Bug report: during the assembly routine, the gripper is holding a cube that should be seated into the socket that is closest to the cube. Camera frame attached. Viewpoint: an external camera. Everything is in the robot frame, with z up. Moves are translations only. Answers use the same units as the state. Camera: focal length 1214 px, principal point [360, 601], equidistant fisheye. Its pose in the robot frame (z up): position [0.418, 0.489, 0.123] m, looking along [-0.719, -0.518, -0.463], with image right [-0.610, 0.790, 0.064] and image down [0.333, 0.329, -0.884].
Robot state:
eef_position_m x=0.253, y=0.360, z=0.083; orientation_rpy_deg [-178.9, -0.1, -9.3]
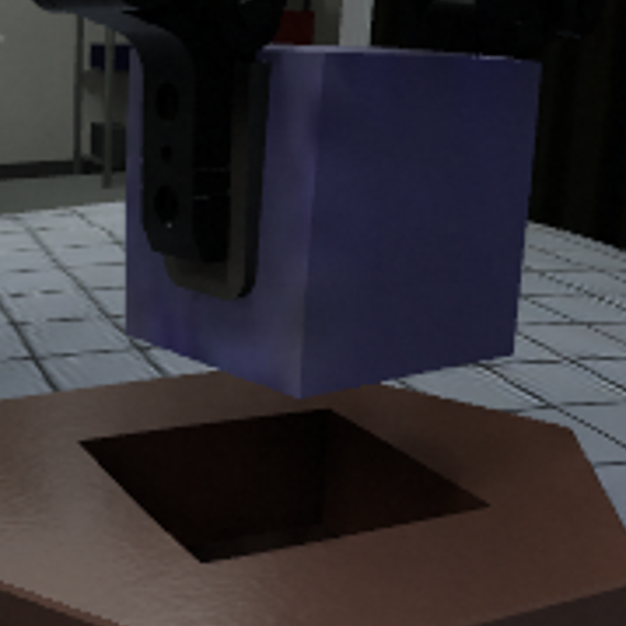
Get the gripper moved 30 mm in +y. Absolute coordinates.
x=0.253, y=0.390, z=0.083
